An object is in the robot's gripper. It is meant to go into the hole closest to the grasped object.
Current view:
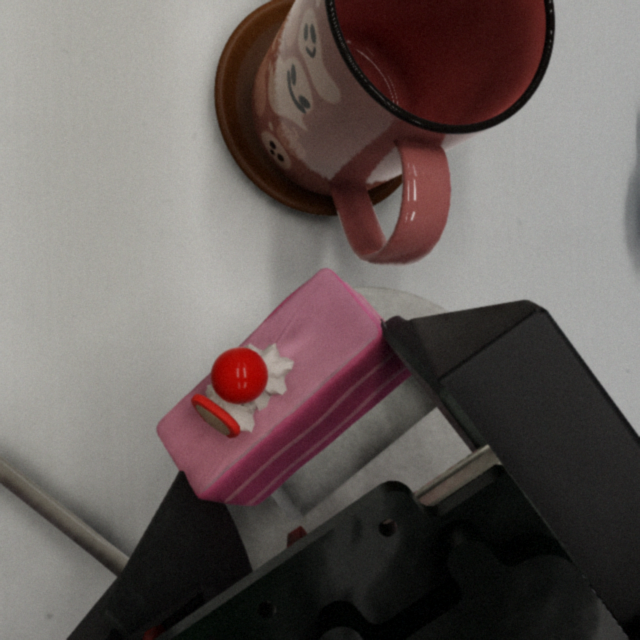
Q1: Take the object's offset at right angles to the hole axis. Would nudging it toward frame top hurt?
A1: No
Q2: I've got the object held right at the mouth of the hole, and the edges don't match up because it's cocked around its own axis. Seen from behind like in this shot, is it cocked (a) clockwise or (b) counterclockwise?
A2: a
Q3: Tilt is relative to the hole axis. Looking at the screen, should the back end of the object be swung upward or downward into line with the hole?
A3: upward
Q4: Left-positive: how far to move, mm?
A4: 2.2 mm
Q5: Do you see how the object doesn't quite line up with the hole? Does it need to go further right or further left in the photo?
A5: It needs to go further left.
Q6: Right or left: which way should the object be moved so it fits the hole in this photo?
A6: left
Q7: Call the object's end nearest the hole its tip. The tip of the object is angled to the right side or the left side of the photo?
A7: It is angled to the right side.
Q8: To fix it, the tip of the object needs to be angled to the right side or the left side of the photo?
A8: It needs to be angled to the left side.
